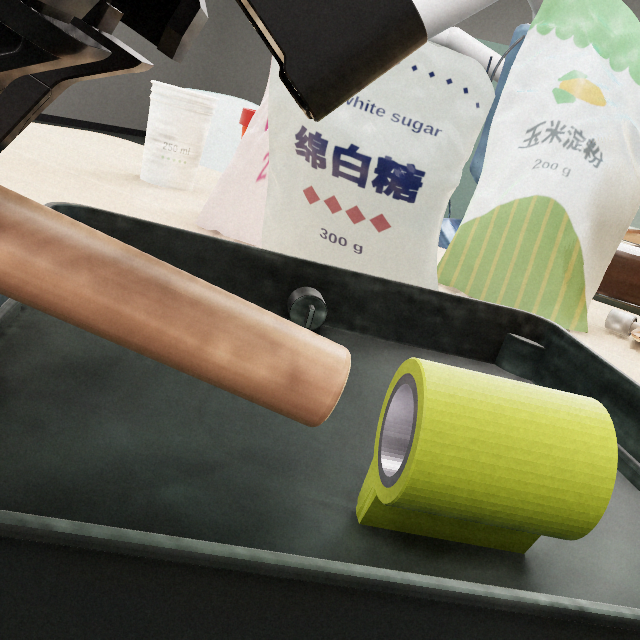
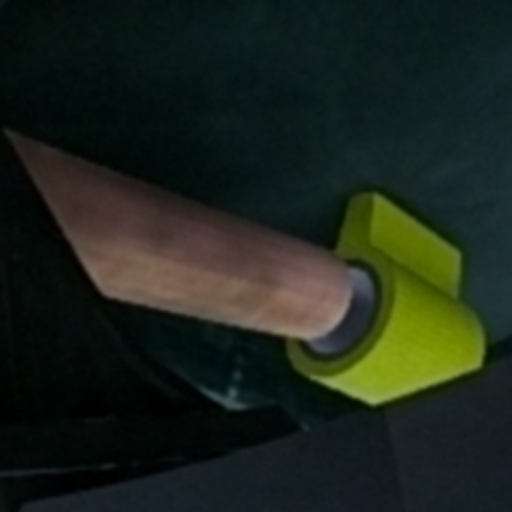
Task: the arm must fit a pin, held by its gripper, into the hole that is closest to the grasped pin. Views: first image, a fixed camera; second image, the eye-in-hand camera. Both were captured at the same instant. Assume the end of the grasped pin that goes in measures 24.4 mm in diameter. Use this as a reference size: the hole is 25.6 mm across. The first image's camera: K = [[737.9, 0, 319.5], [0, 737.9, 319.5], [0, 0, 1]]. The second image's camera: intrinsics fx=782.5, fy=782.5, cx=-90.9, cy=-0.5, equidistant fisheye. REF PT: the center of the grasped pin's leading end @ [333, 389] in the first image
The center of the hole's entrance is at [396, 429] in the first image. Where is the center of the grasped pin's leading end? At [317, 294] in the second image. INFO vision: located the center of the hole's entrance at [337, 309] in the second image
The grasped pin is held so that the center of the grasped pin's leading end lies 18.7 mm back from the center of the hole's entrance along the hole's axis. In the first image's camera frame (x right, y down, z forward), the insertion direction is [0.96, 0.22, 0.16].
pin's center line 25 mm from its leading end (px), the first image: [251, 352]
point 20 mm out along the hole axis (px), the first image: [326, 414]
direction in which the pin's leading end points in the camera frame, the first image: [0.89, 0.42, 0.19]
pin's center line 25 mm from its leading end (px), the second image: [260, 279]
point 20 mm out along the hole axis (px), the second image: [295, 286]
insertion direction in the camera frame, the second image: [0.85, 0.51, 0.14]
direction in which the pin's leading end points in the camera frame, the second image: [0.87, 0.38, 0.31]
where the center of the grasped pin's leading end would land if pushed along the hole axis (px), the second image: [357, 316]
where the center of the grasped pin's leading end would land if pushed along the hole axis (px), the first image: [397, 403]
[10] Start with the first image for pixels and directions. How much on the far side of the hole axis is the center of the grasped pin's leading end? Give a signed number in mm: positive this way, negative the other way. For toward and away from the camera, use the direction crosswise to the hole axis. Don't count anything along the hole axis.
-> 4
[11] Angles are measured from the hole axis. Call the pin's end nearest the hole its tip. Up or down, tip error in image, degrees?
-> Down 12°
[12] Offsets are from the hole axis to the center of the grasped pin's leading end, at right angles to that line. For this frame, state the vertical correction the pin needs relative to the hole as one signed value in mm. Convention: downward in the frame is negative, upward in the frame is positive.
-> -7 mm
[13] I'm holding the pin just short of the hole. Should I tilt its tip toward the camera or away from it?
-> Toward the camera.
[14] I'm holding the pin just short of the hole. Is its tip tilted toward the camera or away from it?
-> Away from the camera.
